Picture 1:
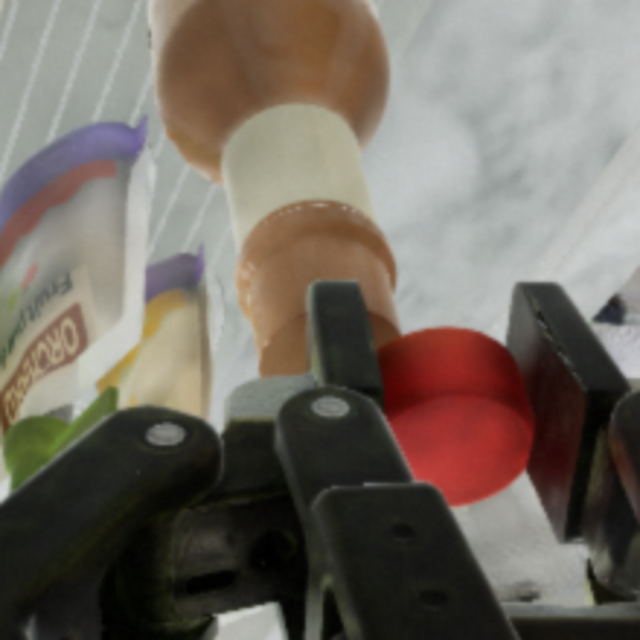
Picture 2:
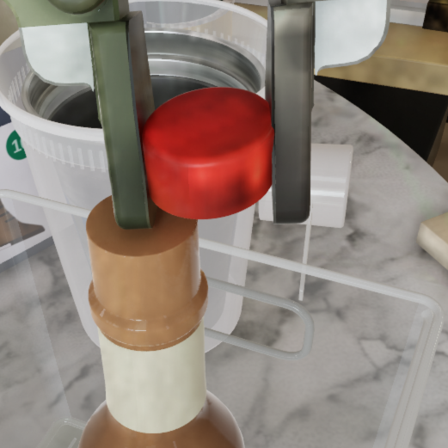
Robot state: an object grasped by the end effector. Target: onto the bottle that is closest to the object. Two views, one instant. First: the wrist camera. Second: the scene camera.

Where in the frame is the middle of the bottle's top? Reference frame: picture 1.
(332, 363)

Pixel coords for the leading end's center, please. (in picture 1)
(435, 390)

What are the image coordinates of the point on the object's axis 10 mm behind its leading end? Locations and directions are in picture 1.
(443, 441)

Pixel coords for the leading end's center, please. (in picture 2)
(210, 178)

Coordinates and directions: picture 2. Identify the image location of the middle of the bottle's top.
(141, 219)

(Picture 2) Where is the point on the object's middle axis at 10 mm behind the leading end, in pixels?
(206, 131)

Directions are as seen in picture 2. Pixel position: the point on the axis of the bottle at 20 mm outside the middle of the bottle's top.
(131, 129)

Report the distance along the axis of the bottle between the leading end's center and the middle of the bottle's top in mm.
8.3 mm

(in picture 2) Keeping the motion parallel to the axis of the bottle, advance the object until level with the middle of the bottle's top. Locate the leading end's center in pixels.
(211, 213)

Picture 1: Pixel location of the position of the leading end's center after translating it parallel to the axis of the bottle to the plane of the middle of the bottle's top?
(424, 351)

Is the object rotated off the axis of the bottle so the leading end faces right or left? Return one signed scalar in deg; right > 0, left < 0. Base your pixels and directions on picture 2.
+4

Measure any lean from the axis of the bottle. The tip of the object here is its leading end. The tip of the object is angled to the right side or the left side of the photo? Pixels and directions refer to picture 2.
It is angled to the right side.

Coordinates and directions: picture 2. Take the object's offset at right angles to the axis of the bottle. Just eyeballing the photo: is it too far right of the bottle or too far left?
It's too far right.

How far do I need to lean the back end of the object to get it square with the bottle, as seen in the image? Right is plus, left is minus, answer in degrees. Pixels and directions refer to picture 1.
4°

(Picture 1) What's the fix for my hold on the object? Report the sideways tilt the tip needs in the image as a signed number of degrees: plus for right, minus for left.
-4°

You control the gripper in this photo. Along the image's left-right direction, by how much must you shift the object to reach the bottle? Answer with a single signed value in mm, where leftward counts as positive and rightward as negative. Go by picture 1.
+13.9 mm

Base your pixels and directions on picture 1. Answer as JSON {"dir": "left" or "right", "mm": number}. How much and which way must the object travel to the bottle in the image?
{"dir": "left", "mm": 13.9}
